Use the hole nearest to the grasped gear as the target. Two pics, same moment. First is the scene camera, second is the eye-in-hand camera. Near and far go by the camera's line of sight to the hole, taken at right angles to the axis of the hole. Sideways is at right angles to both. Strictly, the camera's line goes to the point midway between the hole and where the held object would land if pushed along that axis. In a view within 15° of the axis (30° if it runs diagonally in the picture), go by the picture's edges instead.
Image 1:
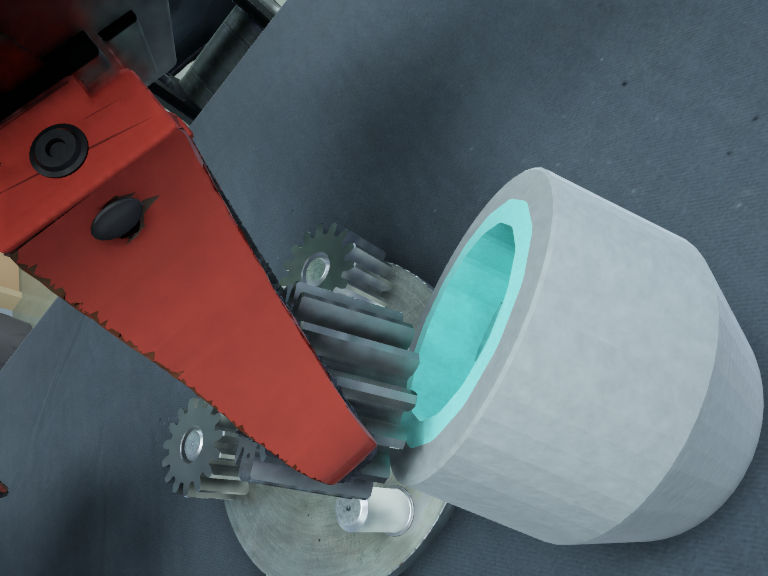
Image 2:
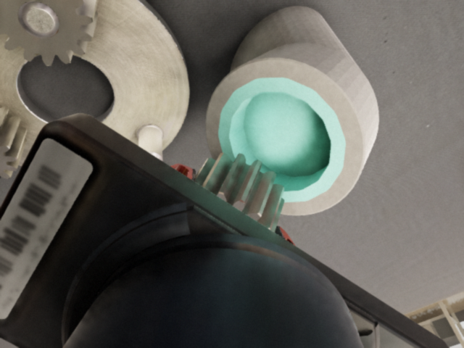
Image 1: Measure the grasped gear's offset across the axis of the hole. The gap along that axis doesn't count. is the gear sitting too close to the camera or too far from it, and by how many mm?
too far from the camera, 2.8 mm
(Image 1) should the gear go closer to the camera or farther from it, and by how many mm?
closer to the camera, 2.8 mm
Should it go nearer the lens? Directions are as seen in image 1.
Yes
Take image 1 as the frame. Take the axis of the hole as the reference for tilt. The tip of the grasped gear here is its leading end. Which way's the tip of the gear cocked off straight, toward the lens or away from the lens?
Away
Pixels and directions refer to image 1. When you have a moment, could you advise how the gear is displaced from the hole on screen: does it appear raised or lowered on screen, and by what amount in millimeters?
Lowered, 24.7 mm
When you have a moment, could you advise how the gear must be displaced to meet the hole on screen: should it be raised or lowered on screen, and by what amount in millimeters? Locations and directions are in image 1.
Raised, 24.7 mm
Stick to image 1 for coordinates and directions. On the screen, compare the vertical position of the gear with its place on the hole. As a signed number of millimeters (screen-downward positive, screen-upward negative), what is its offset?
+24.7 mm
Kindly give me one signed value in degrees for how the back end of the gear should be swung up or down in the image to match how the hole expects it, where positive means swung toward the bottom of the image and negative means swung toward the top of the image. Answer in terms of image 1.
-7.5°
